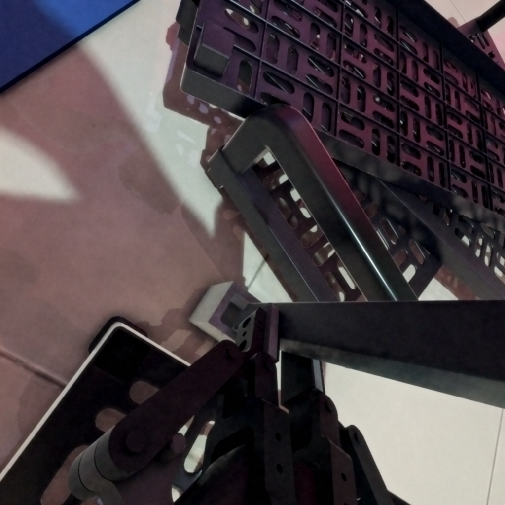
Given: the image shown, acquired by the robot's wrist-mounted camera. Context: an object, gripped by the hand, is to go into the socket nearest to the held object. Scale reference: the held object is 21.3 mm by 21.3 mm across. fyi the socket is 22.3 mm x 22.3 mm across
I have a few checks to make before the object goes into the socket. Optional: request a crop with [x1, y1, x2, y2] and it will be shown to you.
[190, 270, 320, 400]
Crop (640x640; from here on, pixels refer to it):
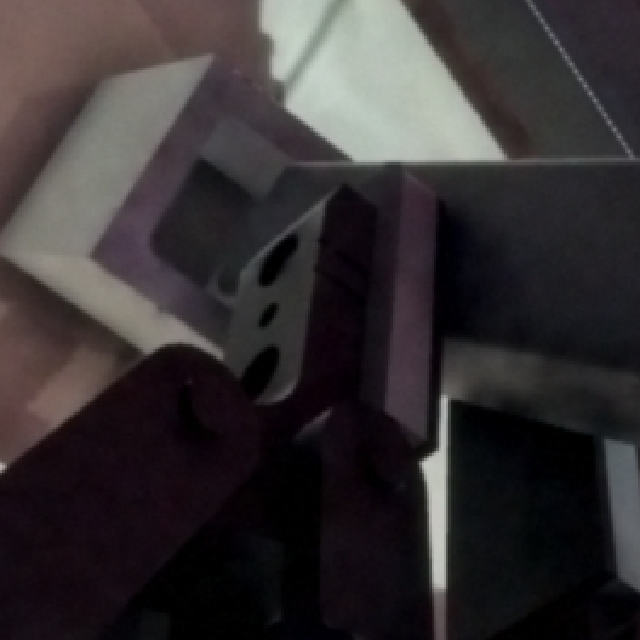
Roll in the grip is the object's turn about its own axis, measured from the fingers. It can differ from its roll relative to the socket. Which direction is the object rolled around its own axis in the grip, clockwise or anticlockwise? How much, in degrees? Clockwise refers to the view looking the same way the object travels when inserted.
0 degrees
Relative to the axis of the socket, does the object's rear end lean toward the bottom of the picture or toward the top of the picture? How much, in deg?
1 degree down
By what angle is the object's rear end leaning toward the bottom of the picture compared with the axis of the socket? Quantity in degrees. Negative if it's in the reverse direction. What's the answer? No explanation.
1
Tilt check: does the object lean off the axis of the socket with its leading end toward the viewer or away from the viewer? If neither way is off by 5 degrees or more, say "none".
none
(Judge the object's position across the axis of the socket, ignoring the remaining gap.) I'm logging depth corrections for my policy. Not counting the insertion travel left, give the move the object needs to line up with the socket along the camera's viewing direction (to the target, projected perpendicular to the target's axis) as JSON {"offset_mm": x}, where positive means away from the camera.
{"offset_mm": -9}
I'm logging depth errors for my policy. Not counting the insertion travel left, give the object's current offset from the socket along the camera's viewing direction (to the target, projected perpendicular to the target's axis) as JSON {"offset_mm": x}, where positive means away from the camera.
{"offset_mm": 9}
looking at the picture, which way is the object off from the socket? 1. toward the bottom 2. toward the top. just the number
1
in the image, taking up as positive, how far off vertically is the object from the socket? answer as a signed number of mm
-5 mm
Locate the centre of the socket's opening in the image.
(246, 221)
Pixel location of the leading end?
(308, 262)
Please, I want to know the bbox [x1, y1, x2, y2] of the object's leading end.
[210, 156, 400, 370]
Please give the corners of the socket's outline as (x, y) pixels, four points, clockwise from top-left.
(226, 110), (344, 197), (267, 334), (142, 246)
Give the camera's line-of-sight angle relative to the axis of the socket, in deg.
24
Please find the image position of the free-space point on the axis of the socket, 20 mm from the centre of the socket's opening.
(309, 223)
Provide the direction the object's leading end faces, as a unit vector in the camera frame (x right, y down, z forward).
[-0.43, 0.15, 0.89]
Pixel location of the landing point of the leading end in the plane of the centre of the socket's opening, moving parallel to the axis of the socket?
(301, 262)
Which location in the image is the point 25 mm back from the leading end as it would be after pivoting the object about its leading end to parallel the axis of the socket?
(396, 270)
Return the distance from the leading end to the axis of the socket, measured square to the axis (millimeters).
10
